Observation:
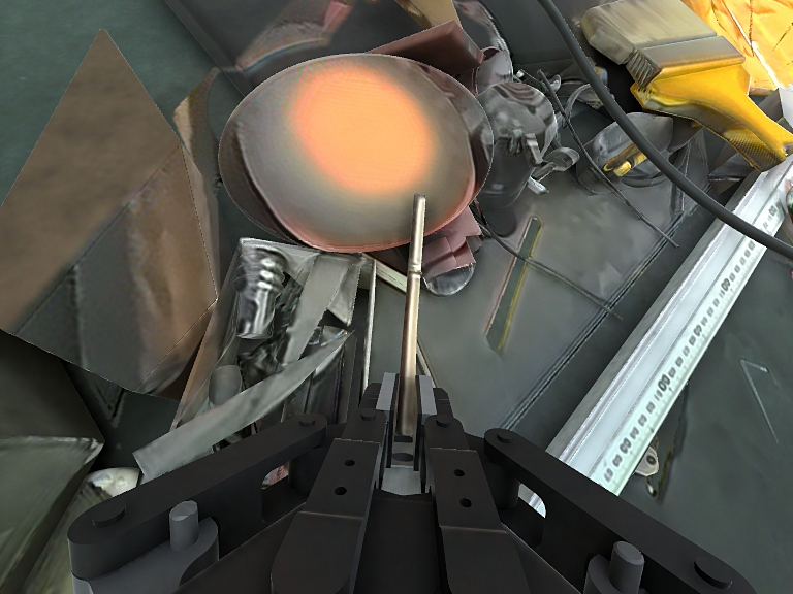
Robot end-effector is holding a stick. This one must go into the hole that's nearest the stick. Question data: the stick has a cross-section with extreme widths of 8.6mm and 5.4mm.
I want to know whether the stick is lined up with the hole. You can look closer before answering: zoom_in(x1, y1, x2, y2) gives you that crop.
zoom_in(350, 350, 460, 460)
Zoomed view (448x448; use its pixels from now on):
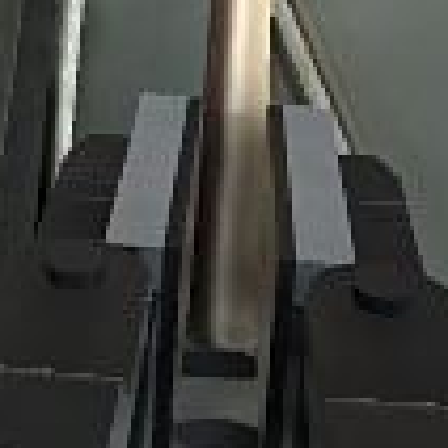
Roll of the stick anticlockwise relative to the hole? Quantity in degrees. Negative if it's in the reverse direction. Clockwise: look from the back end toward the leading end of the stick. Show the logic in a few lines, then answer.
Across its leading end, its midline runs from x=183, y=343 to x=261, y=347
Matched to the hole, that would run from x=183, y=342 to x=261, y=347
So it's rolled about 2° anticlockwise
Answer: 2
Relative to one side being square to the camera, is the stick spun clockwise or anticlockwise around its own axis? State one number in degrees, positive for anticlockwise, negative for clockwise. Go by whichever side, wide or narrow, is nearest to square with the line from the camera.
7
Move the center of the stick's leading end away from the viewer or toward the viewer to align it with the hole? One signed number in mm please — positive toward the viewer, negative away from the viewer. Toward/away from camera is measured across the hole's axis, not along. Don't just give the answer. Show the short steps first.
Leading end at x=222, y=345, hole at x=206, y=364
Gap along the axis ≈ 2.7 mm
Pushed straight in, it lands at x=220, y=370
Its miss has a component of 5.3 px toward the viewer
Scale that way ≈ 2.93 px/mm
Offset = 5.3 / 2.93 = 1.8 mm
Answer: -1.8
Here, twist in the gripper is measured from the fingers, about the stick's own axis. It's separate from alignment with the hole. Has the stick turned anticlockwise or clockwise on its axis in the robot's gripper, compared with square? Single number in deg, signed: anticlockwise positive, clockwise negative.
7
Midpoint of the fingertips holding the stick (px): x=228, y=211
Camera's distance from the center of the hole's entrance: 16.4 cm
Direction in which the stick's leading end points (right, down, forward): [-0.07, 0.98, -0.17]
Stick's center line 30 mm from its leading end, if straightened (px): x=240, y=68
